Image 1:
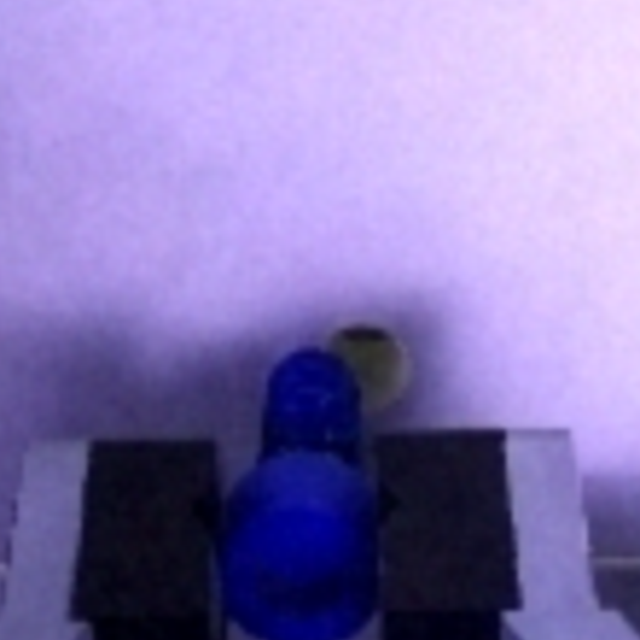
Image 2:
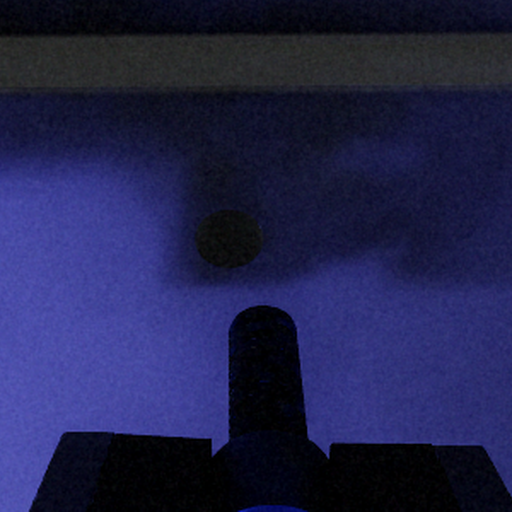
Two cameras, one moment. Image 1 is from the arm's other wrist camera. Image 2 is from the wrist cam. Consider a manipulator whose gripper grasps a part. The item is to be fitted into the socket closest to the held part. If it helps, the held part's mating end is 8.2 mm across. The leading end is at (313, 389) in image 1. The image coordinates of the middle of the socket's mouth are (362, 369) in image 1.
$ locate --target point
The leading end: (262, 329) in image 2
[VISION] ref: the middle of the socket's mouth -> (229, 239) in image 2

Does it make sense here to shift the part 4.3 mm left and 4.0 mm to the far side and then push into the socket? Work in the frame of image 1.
Not yet. That move goes the wrong way. Move the part 4.3 mm right and 4.0 mm to the far side. Then push it straight in.
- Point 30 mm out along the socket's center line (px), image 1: (352, 552)
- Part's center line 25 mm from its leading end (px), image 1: (304, 552)
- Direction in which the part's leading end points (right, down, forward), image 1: [0.05, -0.39, 0.92]
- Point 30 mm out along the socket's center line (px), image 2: (233, 430)
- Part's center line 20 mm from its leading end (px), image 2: (268, 477)
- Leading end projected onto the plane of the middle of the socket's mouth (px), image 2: (258, 267)
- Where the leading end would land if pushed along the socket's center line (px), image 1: (319, 329)
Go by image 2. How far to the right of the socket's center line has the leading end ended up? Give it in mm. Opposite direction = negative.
3.7
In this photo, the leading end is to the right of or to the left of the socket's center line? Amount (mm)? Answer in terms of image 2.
Right, 3.7 mm
